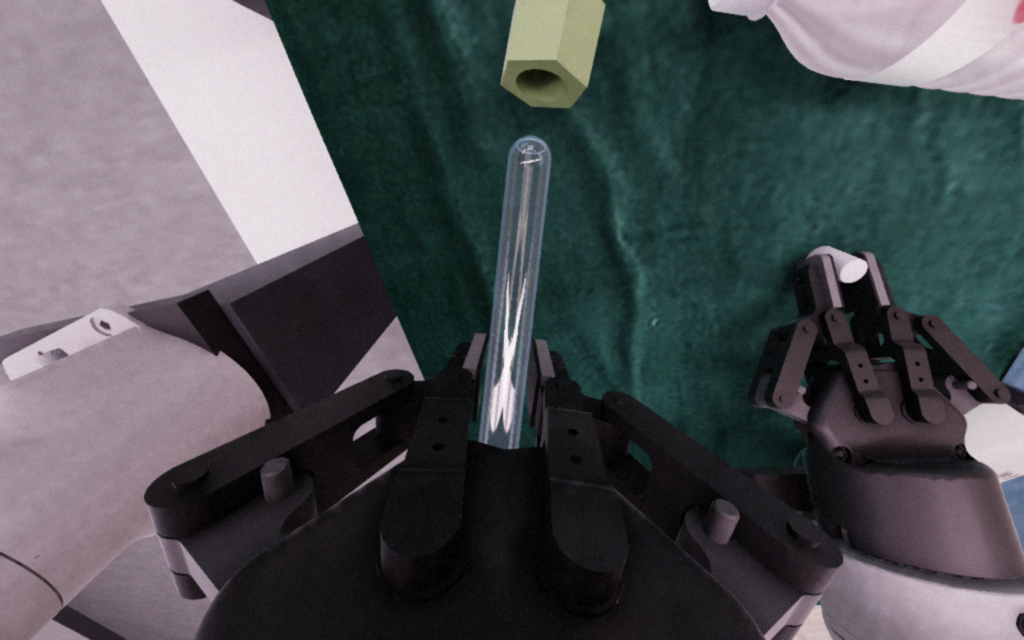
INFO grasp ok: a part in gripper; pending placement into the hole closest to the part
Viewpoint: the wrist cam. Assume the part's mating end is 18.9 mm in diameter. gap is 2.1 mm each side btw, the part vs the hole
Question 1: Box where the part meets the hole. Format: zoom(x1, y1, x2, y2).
zoom(390, 20, 690, 320)
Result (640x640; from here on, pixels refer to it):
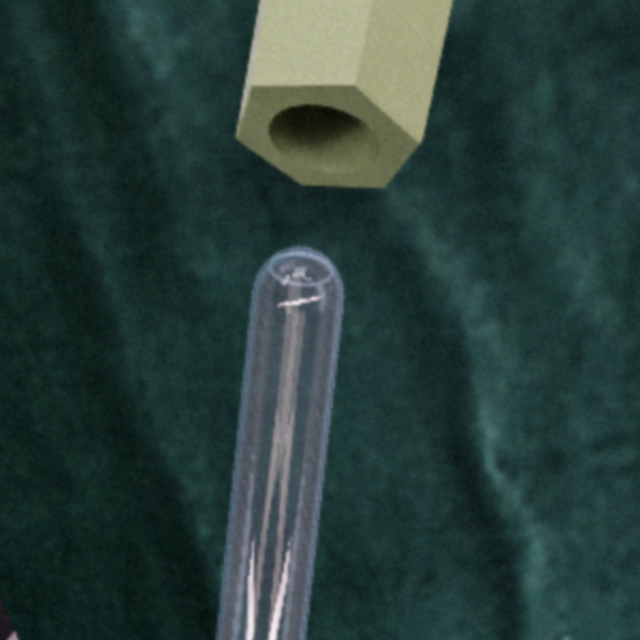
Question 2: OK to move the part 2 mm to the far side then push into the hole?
Not yet. Tilt the part's back end 5.1° left and 5.6° to the far side, pivoting on its leading end. Then make that move, and guide it straight in.
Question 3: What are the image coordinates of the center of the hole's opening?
(324, 141)
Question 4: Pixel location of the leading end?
(302, 252)
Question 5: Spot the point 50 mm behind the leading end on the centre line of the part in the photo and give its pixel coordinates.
(276, 497)
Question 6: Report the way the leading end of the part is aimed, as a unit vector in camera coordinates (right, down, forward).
[0.11, -0.99, -0.06]
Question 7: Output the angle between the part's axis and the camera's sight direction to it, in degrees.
63.9°
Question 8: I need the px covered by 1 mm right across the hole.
4.9
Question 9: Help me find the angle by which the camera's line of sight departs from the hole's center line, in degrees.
62.8°
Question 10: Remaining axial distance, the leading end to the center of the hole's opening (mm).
22 mm
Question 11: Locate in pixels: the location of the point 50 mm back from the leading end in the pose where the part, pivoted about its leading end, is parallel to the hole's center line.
(254, 496)
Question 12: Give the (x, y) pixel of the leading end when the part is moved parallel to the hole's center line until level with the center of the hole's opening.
(325, 137)
